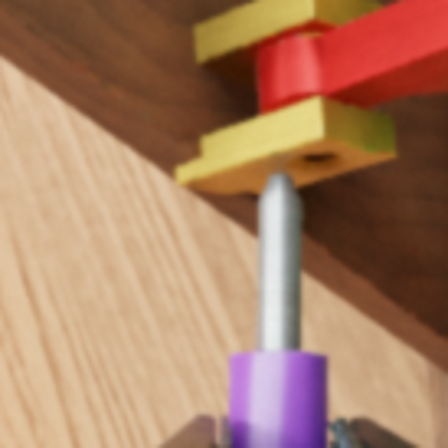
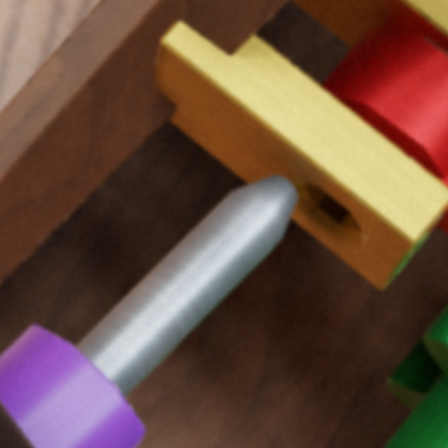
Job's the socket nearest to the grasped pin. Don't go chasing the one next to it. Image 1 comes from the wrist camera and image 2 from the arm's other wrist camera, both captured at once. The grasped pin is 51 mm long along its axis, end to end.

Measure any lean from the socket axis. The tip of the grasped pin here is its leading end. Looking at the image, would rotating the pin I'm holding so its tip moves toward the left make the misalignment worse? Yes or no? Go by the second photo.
No
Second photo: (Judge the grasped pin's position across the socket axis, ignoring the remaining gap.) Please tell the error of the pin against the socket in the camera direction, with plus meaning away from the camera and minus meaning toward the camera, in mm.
-3.0 mm
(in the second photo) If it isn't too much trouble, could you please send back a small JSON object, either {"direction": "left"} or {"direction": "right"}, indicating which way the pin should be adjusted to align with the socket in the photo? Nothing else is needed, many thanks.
{"direction": "right"}
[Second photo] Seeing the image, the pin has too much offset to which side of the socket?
The left
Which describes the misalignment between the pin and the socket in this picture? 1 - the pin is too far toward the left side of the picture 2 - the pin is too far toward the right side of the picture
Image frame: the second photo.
1
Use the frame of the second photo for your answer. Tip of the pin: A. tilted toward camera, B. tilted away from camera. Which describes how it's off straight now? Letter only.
B
